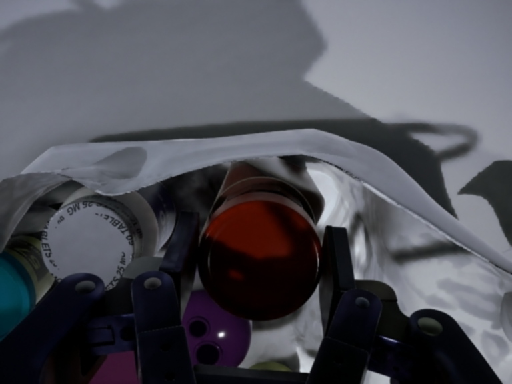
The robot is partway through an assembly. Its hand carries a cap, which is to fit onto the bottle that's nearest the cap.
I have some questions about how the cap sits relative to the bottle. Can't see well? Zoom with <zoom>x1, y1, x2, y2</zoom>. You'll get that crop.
<zoom>140, 140, 380, 380</zoom>
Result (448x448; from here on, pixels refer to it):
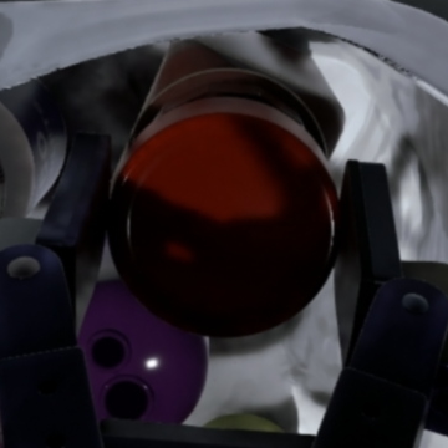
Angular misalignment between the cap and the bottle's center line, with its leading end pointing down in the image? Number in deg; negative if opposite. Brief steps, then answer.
Leading end at [224, 206]
10 mm back along its center line: [224, 222]
If it were straight, that would be at [224, 220]
The difference has a component of 2.0 px down in the image
At about 5.18 px/mm, that's 2.0 / 5.18 = 0.4 mm
Its tail end leans asin(0.4 / 10) = 2° that way, so its leading end points up in the image
So: -2
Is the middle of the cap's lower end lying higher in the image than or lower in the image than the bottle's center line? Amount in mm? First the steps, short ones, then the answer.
Leading end at [224, 206], bottle at [226, 184]
Gap along the axis ≈ 2.8 mm
Pushed straight on, it lands at [224, 202]
Its miss has a component of 18.4 px down in the image
Scale that way ≈ 4.91 px/mm
Offset = 18.4 / 4.91 = 3.7 mm
So: lower, 3.7 mm
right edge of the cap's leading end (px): [337, 206]
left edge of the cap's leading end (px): [112, 206]
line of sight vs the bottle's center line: 14 deg
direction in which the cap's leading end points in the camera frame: [0.01, -0.21, 0.98]
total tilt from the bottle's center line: 2 deg
